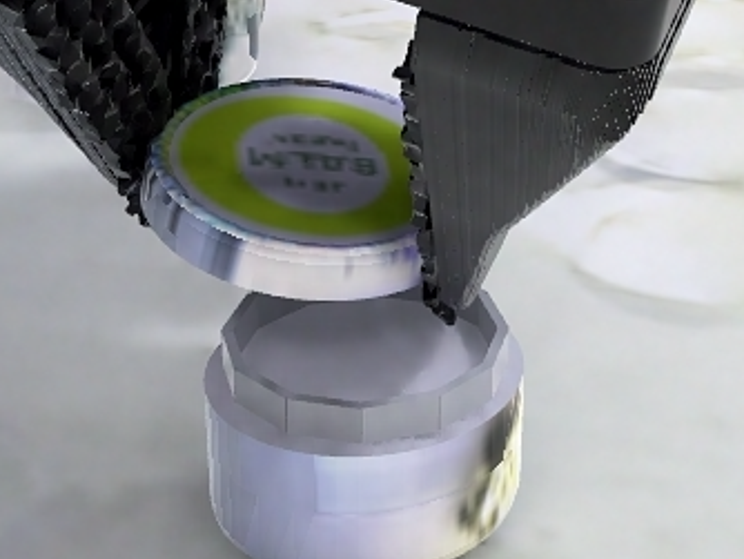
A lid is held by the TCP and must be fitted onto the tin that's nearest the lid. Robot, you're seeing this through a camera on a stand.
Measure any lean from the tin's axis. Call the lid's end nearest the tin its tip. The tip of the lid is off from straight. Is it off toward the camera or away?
away
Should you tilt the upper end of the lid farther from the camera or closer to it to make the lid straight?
farther
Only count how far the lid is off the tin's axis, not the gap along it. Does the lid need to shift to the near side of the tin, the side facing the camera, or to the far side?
near
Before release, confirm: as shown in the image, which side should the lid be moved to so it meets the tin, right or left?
Right
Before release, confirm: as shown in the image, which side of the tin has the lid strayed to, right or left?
Left
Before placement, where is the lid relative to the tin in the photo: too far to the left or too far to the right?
It's too far to the left.
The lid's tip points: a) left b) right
a
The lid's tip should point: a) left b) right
b
